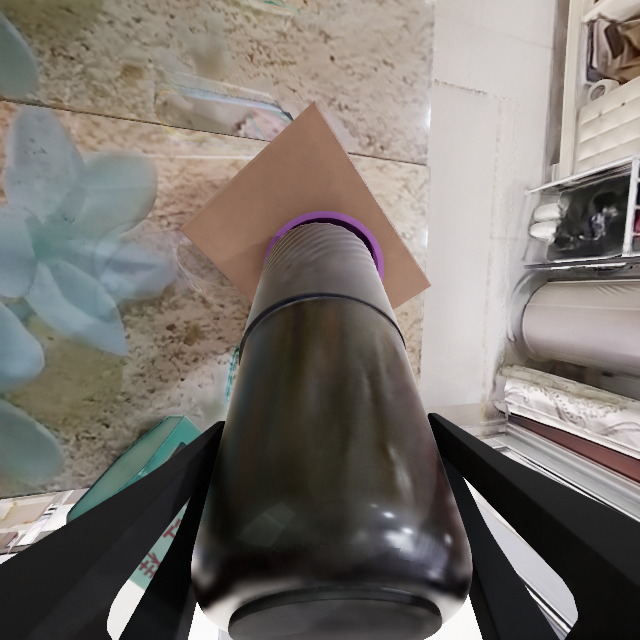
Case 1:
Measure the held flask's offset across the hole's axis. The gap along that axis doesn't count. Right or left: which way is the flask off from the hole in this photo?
It's off to the left.
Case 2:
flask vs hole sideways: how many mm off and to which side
4 mm, left
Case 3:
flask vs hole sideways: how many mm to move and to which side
4 mm, right
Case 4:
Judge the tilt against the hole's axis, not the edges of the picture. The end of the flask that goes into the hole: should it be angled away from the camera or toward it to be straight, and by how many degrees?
Away from the camera, 4°
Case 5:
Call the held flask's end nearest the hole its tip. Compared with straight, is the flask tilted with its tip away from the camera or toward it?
It's tilted with its tip toward the camera.
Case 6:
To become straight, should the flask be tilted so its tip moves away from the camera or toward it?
It should be tilted so its tip moves away from the camera.
